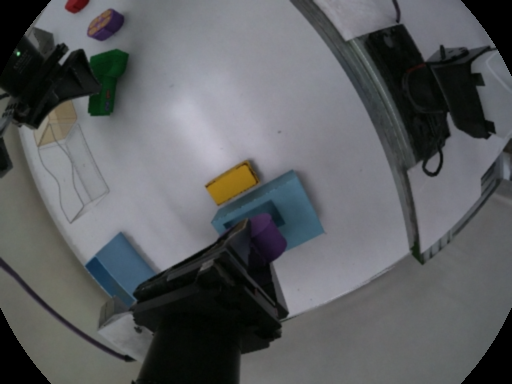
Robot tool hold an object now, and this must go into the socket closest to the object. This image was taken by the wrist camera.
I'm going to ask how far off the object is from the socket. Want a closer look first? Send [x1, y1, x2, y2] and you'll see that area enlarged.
[200, 180, 310, 290]
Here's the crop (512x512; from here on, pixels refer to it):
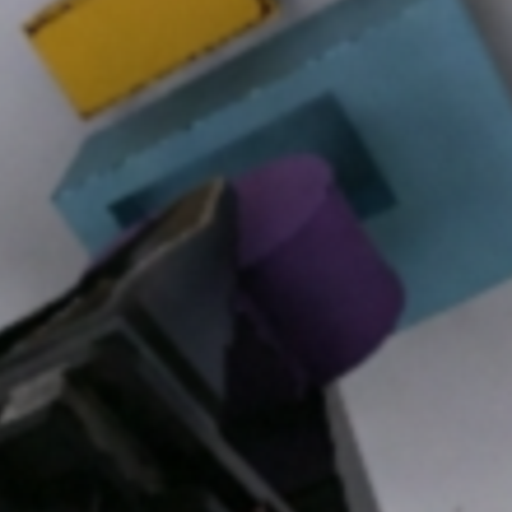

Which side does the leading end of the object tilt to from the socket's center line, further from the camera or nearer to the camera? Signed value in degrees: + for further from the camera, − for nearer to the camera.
-6

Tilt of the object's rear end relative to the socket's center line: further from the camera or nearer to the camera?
Further

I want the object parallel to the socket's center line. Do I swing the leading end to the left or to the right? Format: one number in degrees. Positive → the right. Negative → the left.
-5

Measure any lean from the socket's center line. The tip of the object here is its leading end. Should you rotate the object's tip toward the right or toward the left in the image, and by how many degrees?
Toward the left, 5°

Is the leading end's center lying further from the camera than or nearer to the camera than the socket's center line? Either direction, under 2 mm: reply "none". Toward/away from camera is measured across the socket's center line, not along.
Nearer

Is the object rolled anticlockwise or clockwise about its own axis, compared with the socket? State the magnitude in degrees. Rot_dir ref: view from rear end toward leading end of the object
0°

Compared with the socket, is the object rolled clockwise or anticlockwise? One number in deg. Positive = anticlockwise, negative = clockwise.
0

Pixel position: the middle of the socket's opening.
(250,206)

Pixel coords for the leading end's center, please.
(249,240)

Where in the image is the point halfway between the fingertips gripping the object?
(216,280)

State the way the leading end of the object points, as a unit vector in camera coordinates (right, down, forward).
[0.15, -0.40, 0.90]

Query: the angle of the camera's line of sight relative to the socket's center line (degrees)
28°

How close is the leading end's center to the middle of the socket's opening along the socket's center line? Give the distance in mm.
Can't tell exactly at this size: probably 10 to 34 mm. A closer look would help.

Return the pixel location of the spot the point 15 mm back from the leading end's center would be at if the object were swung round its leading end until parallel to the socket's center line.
(244,276)

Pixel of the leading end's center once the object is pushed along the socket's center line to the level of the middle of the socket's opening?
(256,184)
